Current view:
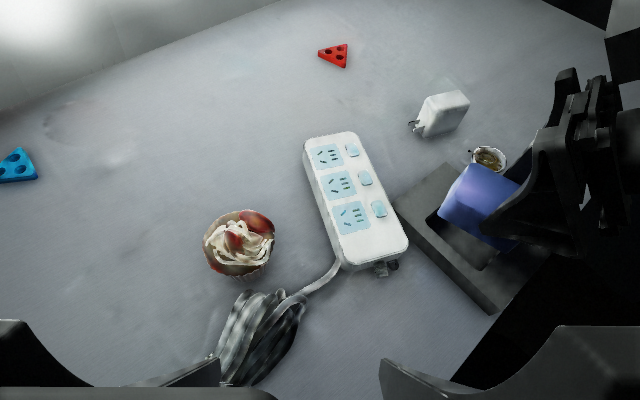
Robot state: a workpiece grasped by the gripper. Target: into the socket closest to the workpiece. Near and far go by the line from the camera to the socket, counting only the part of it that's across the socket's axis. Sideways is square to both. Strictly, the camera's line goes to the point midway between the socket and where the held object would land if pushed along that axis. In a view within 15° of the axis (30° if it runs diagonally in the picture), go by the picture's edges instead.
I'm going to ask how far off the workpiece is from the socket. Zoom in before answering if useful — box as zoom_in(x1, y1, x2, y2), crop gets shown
zoom_in(390, 150, 550, 310)
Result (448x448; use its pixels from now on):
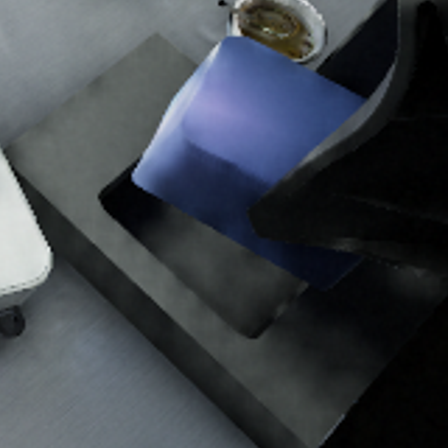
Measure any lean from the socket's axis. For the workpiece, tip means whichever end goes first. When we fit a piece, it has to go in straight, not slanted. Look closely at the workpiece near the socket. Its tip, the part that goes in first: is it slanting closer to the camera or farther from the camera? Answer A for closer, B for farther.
A
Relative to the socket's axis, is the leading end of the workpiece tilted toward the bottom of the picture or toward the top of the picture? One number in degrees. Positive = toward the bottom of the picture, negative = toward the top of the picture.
+1
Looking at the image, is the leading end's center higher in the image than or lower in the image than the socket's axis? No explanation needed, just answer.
higher
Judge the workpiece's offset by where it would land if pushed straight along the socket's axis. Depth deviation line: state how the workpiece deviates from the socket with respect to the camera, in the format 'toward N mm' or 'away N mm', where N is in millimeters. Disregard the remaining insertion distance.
away 5.2 mm
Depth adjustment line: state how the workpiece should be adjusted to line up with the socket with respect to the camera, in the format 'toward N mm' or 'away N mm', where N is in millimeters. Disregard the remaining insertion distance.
toward 5.2 mm
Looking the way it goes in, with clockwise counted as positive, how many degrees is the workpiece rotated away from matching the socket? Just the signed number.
-16
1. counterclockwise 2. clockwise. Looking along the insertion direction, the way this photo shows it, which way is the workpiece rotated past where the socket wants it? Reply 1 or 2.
1
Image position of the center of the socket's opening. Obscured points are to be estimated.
[215, 223]
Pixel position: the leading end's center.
[247, 184]
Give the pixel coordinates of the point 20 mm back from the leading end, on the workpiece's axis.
[277, 153]
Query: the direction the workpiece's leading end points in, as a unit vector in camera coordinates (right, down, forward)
[-0.11, 0.57, 0.81]
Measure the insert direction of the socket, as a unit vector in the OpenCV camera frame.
[-0.05, 0.51, 0.86]
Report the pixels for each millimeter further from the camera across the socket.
2.1
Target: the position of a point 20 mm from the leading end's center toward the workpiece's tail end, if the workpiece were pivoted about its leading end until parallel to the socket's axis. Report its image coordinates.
[275, 156]
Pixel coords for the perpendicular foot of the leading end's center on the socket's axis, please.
[244, 195]
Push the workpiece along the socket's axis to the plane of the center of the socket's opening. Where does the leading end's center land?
[219, 212]
